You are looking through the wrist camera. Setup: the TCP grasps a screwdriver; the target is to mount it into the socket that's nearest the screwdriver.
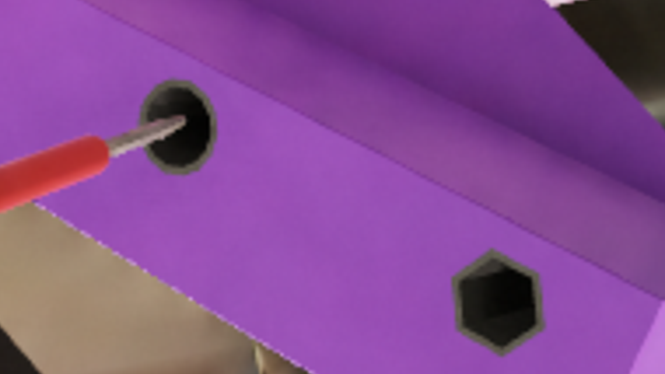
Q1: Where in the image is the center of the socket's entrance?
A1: [177, 127]
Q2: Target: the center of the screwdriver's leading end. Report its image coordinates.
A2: [183, 119]
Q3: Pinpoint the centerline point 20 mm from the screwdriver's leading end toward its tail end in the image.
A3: [102, 150]
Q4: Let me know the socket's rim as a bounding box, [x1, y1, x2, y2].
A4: [144, 87, 210, 167]
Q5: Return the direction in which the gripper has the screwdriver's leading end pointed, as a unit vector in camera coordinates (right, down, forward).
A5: [0.55, -0.23, 0.80]
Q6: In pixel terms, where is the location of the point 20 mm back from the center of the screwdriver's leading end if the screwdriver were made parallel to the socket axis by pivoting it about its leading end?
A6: [82, 129]
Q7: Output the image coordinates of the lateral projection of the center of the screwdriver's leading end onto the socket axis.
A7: [161, 128]
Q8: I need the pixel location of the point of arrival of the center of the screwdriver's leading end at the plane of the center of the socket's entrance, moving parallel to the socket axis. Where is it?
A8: [198, 118]
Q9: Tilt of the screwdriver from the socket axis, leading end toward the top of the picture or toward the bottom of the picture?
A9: up
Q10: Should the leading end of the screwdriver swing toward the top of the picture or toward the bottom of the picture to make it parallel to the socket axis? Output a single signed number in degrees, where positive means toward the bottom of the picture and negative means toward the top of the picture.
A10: 8
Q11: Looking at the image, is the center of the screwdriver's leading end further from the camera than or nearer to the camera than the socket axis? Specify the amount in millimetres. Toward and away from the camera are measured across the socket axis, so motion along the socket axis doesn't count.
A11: 3 mm nearer
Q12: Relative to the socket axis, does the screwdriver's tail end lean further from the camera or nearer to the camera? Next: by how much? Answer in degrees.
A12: 7° nearer
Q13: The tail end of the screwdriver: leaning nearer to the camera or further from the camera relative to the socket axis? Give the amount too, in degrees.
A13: 7° nearer
